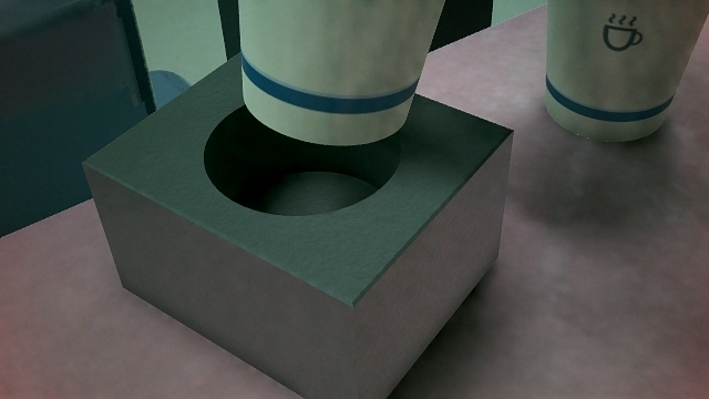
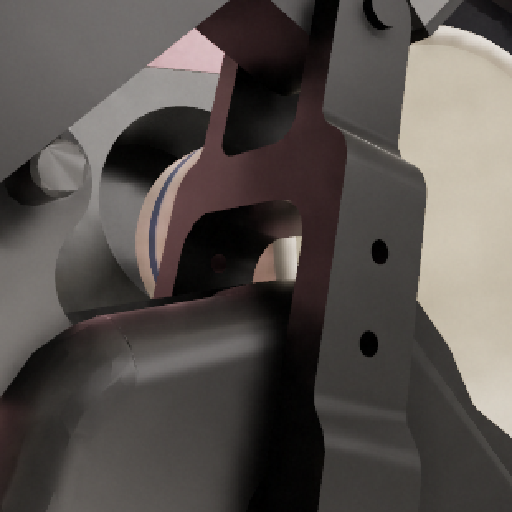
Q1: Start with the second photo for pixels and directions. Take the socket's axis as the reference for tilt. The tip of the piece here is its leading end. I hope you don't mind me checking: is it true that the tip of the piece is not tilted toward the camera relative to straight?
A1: Yes
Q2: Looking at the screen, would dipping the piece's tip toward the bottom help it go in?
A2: Yes
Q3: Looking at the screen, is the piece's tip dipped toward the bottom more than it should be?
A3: No
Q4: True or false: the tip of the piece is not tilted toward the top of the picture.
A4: False
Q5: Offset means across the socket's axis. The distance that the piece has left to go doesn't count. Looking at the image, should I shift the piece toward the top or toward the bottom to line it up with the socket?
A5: Shift it toward the top of the image.
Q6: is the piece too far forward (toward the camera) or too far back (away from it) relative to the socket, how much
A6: too far forward, 4.0 mm
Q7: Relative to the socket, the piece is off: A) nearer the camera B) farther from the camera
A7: A
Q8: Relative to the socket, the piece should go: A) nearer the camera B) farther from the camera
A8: B
